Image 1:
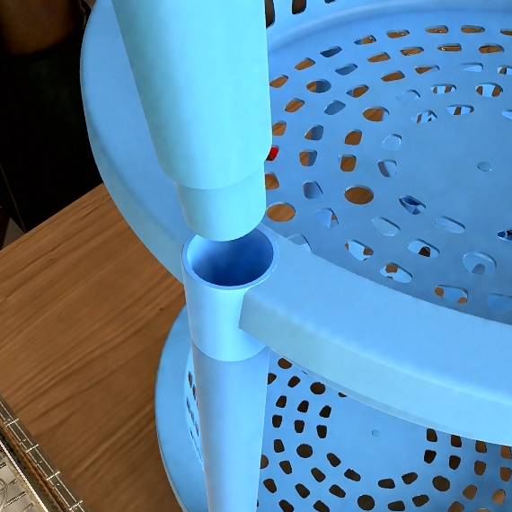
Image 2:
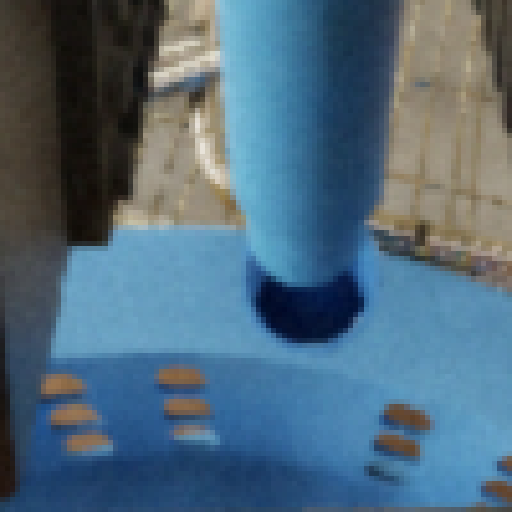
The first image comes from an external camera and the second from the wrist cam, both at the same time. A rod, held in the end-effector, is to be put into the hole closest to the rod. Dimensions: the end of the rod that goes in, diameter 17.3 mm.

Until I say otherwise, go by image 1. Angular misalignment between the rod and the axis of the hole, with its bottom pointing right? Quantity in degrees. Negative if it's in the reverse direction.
6

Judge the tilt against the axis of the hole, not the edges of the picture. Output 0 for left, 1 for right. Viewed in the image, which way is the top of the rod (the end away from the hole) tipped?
0

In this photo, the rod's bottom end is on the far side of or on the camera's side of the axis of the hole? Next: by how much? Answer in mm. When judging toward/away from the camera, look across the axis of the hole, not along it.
Camera's side, 2.6 mm

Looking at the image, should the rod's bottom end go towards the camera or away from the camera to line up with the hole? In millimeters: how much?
Away, 2.6 mm

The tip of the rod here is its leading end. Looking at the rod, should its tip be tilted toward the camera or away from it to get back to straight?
toward

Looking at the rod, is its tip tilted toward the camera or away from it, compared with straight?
away

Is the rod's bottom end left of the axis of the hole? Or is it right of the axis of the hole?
Left

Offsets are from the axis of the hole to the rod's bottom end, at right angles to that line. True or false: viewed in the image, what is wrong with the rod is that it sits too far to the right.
False
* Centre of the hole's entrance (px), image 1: [230, 253]
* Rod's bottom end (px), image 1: [224, 208]
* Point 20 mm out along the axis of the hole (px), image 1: [229, 186]
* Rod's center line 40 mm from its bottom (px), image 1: [195, 41]
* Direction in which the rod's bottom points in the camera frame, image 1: [0.18, 0.45, 0.87]
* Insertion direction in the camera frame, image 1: [0.08, 0.57, 0.82]
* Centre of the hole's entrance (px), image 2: [310, 275]
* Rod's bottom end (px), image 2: [306, 228]
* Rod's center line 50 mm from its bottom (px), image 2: [309, 43]
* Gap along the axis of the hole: 16.2 mm
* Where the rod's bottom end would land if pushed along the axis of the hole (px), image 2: [306, 256]
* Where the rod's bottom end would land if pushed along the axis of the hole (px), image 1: [225, 261]

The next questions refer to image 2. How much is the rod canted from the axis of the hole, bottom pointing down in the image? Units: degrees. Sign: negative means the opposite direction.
9

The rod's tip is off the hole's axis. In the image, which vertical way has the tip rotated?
Down

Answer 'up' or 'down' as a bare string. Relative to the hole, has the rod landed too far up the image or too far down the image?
up

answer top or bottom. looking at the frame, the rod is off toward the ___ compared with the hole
top
